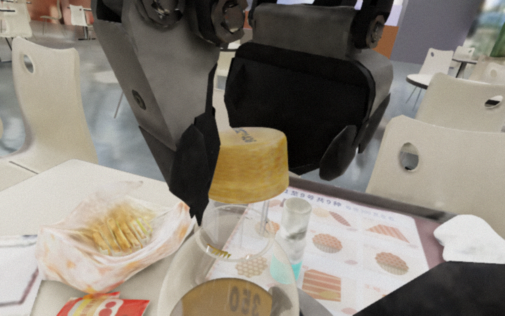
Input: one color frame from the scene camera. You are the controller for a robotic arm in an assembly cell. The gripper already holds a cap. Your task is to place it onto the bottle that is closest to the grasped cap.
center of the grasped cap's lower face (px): (245, 185)
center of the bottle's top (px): (237, 195)
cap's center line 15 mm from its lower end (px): (242, 141)
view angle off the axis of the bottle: 55 degrees
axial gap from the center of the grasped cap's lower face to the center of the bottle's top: 5.9 mm
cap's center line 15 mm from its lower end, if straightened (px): (249, 144)
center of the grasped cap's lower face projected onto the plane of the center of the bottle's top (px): (243, 199)
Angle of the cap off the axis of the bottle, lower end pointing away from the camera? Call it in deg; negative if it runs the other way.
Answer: -10
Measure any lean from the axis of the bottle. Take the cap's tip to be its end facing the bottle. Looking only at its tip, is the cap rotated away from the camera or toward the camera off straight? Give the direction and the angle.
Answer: Toward the camera, 10°
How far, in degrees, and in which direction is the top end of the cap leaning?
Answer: 9° to the left
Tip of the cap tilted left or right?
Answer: Right
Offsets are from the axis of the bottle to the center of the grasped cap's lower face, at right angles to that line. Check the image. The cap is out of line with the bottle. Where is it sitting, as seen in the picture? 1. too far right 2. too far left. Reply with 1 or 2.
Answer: 1
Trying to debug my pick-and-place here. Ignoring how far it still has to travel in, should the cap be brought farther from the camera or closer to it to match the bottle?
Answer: Farther
